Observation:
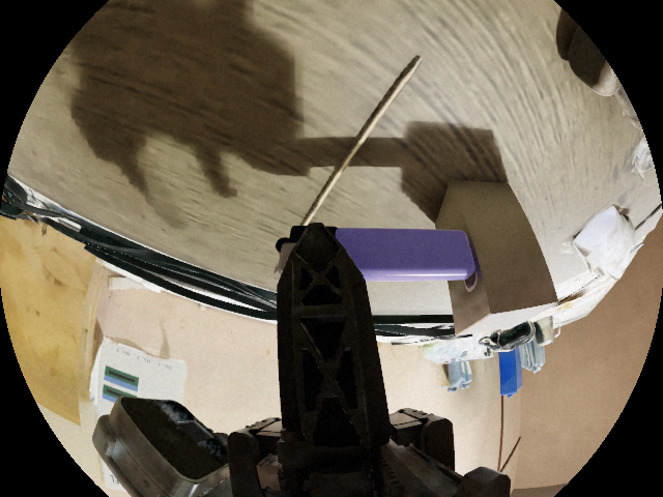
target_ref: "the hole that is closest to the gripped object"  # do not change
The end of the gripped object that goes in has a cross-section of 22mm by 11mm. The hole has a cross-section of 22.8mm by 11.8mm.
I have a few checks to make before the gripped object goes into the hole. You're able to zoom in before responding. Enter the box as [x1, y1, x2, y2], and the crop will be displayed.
[330, 120, 570, 360]
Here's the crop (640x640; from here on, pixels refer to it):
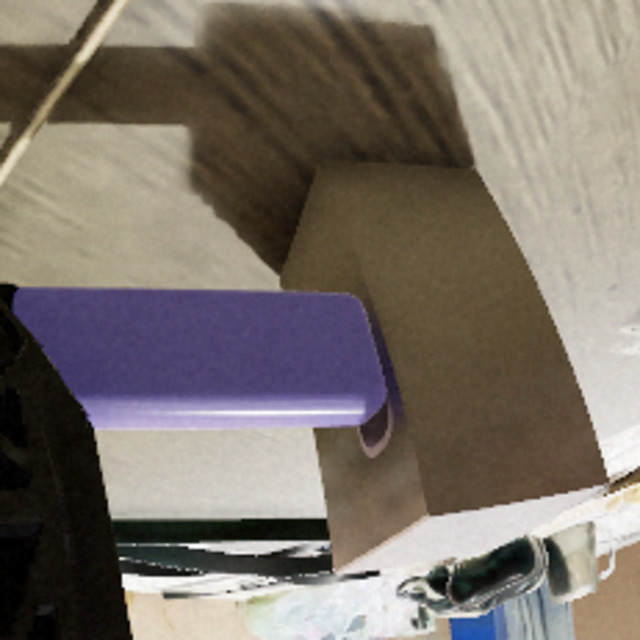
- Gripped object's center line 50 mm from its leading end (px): (72, 356)

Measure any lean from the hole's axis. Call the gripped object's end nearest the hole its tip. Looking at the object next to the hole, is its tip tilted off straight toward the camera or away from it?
Its tip is tilted off away from the camera.

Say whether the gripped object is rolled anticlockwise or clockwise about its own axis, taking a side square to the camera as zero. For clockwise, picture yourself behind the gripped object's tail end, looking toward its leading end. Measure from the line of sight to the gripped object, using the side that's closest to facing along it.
Anticlockwise

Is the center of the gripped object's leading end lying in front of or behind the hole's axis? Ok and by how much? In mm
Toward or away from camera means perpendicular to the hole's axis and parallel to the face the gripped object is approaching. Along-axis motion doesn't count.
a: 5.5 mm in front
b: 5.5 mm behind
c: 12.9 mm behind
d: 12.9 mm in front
a

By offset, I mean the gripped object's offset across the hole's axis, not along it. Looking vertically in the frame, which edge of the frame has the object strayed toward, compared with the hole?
The top edge

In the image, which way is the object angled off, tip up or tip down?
Tip down
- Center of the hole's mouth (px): (364, 382)
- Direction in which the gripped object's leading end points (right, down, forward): [1.00, 0.01, -0.07]
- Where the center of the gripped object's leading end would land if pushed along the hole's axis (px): (377, 357)
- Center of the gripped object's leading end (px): (369, 357)
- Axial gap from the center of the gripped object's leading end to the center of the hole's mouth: 1.6 mm
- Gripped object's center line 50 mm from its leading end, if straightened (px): (72, 368)
